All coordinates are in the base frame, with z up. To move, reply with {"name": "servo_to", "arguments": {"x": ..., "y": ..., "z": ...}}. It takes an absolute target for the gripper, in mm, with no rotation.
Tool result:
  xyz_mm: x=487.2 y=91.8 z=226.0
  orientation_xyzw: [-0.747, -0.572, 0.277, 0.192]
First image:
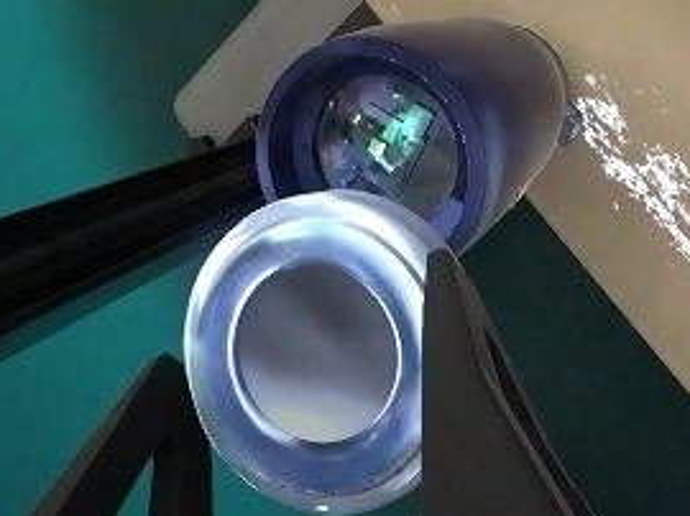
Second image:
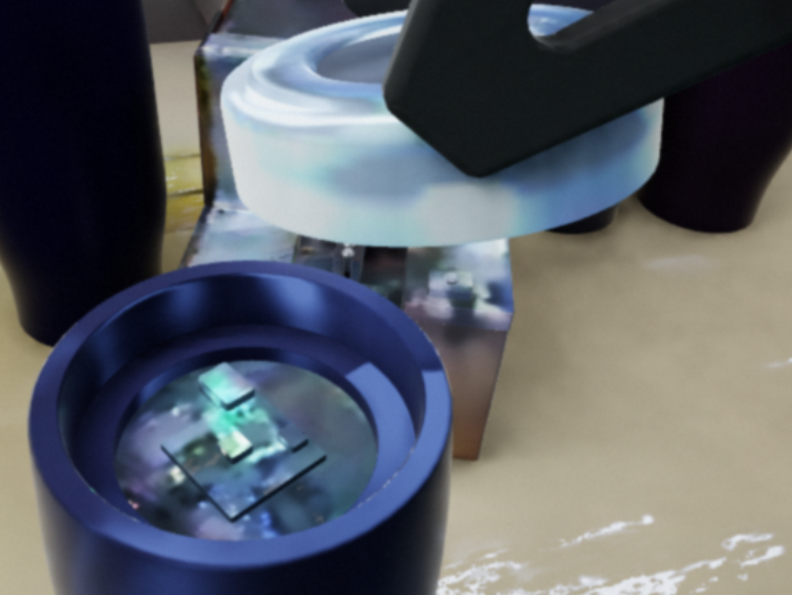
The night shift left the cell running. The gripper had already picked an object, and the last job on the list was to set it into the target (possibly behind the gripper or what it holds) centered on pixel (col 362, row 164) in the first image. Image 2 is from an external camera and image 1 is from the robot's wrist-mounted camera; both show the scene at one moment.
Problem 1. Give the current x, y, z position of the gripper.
x=487.2 y=91.8 z=226.0
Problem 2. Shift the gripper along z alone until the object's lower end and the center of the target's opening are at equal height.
{"name": "servo_to", "arguments": {"x": 487.2, "y": 91.8, "z": 182.7}}
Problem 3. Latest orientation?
[-0.747, -0.572, 0.277, 0.192]
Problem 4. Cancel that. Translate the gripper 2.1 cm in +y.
{"name": "servo_to", "arguments": {"x": 487.2, "y": 112.8, "z": 226.0}}
